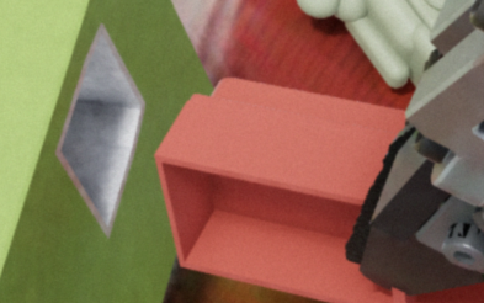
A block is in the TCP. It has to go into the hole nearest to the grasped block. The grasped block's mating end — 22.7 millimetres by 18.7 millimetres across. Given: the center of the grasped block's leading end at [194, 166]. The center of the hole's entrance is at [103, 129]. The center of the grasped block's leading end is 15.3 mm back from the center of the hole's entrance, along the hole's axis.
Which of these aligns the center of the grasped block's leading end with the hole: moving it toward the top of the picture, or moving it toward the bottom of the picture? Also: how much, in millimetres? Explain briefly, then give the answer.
Leading end at [194, 166], hole at [103, 129]
Gap along the axis ≈ 15.3 mm
Pushed straight in, it lands at [95, 153]
Its miss has a component of 24.7 px toward the bottom of the picture
Scale that way ≈ 6.83 px/mm
Offset = 24.7 / 6.83 = 3.6 mm
Answer: up, 3.6 mm
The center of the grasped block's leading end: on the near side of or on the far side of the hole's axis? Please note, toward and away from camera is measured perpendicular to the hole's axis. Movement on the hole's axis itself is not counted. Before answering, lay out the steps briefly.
Leading end at [194, 166], hole at [103, 129]
Gap along the axis ≈ 15.3 mm
Pushed straight in, it lands at [95, 153]
Its miss has a component of 5.4 px to the near side
Scale that way ≈ 2.54 px/mm
Offset = 5.4 / 2.54 = 2.1 mm
Answer: near side
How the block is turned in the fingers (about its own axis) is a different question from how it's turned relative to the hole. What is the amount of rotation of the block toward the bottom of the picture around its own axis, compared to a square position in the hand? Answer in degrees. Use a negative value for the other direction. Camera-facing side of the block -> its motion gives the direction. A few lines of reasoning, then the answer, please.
Across its leading end, its midline runs from [167, 211] to [220, 122]
Square in the fingers, that would run from [170, 219] to [218, 114]
So it's rolled about 11° toward the top of the picture
Answer: -11
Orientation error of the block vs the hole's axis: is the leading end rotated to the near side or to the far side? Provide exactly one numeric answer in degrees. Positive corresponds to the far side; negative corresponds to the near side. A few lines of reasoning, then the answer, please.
If it were straight, the block would be seen about 71° from end-on
It's seen about 67° from end-on
Its tail end leans 71 - 67 = 4° to the near side, so its leading end points to the far side
Answer: +4
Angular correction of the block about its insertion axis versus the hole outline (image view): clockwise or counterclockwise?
counterclockwise
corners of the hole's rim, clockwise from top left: [99, 29], [143, 110], [108, 227], [60, 150]
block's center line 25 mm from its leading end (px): [359, 202]
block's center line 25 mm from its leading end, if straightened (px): [365, 188]
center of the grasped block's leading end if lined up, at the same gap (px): [202, 142]
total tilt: 6 degrees
